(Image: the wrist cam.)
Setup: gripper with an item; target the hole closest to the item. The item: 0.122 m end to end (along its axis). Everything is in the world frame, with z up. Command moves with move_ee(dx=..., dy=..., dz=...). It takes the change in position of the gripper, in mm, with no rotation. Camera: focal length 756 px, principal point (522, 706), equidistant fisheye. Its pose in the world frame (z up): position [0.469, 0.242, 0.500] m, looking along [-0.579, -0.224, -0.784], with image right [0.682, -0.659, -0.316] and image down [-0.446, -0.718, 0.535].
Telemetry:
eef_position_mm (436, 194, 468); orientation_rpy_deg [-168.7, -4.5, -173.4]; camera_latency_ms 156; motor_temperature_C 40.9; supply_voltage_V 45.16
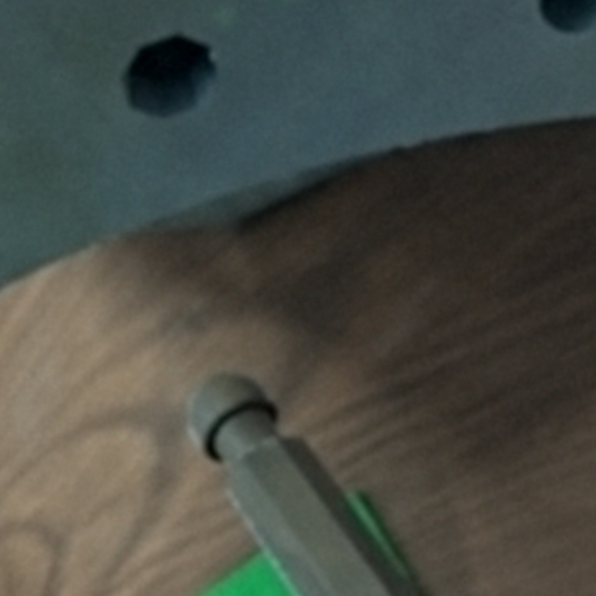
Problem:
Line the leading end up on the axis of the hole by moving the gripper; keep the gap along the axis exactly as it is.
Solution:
move_ee(dx=6, dy=1, dz=2)
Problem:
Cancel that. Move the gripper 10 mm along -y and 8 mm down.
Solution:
move_ee(dx=0, dy=-10, dz=-8)
